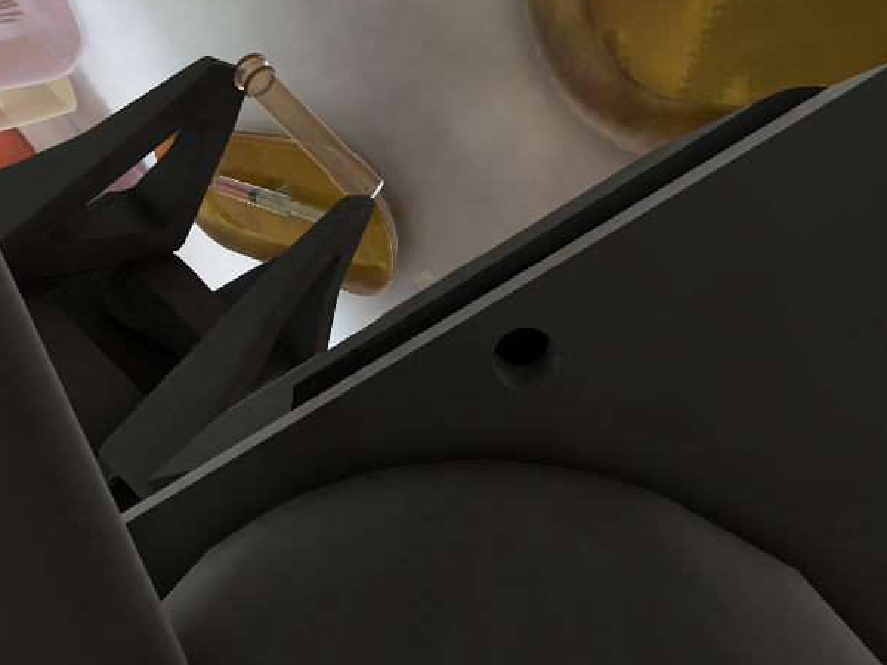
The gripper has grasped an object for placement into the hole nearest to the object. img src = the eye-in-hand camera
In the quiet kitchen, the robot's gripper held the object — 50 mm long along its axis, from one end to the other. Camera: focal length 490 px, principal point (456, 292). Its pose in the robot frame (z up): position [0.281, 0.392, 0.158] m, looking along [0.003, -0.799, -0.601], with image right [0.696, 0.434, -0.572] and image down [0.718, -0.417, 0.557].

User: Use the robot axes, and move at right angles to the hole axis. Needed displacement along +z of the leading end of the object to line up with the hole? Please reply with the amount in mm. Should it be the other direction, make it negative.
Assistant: +0.8

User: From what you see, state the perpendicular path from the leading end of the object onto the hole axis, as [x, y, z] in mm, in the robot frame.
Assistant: [-0.1, 11.4, 0.8]

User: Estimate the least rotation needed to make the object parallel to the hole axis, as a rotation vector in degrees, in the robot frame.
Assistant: [1, 10, 12]

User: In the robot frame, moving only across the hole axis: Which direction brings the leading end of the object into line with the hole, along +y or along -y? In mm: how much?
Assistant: +y, 11.4 mm

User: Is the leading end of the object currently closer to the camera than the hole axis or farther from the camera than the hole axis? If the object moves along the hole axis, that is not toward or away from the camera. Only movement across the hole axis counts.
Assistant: farther

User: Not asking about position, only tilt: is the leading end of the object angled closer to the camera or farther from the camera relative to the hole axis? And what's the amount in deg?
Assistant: closer, 4°
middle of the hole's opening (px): (369, 193)
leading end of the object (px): (420, 273)
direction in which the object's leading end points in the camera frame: [-0.52, -0.85, -0.09]
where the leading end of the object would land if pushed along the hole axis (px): (359, 217)
